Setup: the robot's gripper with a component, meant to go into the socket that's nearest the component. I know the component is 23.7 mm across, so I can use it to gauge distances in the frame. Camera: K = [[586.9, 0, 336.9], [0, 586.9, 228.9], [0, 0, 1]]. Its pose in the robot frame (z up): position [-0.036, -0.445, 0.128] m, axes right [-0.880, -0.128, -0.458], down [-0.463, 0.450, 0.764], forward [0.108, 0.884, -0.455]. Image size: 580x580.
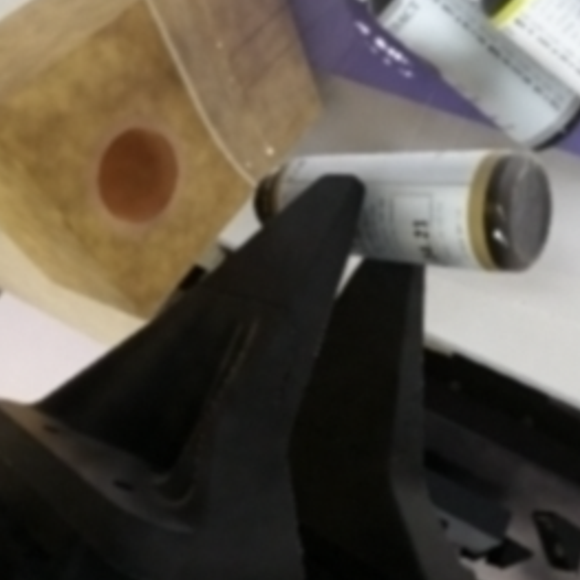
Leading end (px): x=276, y=202
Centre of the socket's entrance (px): x=140, y=176
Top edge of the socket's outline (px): x=151, y=128
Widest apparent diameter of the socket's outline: 98 px
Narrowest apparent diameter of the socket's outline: 78 px
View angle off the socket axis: 40°
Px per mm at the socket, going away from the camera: 3.0
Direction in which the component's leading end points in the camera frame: [-0.75, -0.06, 0.66]
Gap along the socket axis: 35.5 mm
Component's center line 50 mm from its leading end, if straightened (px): x=453, y=241
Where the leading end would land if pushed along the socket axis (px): x=182, y=181
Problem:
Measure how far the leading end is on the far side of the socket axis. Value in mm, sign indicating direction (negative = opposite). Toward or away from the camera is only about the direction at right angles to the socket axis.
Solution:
+15.4
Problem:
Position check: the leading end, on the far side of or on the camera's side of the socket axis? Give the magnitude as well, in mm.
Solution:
Far side, 15.4 mm
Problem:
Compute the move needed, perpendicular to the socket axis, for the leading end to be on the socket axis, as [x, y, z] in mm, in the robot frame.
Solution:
[5.7, -10.8, 9.4]
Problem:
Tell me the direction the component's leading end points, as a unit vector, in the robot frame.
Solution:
[0.76, 0.65, 0.00]
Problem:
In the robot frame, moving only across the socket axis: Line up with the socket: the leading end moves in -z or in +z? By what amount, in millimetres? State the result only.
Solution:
+z, 9.4 mm
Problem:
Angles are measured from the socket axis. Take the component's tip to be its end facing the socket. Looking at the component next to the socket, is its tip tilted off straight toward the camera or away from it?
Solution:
Its tip is tilted off away from the camera.
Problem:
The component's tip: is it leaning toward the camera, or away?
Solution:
away
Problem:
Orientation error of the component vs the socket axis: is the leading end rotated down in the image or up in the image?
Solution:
Down
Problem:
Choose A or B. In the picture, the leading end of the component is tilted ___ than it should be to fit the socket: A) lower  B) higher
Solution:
A
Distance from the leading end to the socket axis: 15.4 mm
